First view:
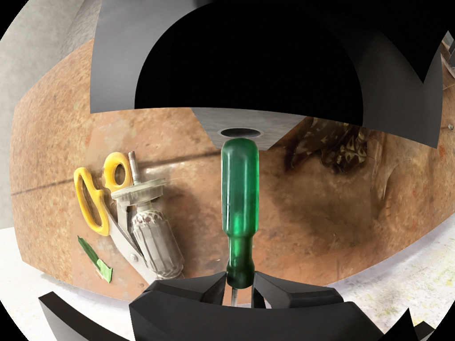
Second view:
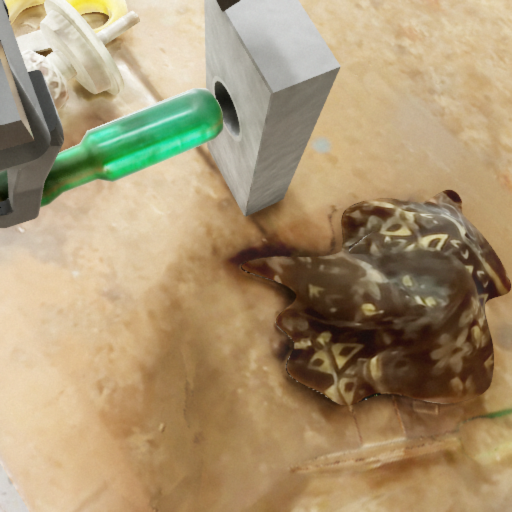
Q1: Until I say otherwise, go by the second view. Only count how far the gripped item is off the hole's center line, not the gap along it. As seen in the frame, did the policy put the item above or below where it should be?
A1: Above
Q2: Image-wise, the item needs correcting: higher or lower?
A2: Lower
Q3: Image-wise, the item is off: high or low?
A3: High
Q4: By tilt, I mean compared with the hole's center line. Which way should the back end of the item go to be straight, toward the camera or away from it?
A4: Away from the camera, by 2°.
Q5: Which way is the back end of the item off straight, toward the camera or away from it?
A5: Toward the camera, by 2°.
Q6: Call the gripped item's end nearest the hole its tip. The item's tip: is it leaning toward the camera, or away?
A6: away
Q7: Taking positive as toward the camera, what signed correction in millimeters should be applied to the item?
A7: -2.0 mm
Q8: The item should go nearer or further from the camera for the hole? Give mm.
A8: Further, 2.0 mm.
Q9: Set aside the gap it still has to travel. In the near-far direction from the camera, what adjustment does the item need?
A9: Move it farther from the camera.
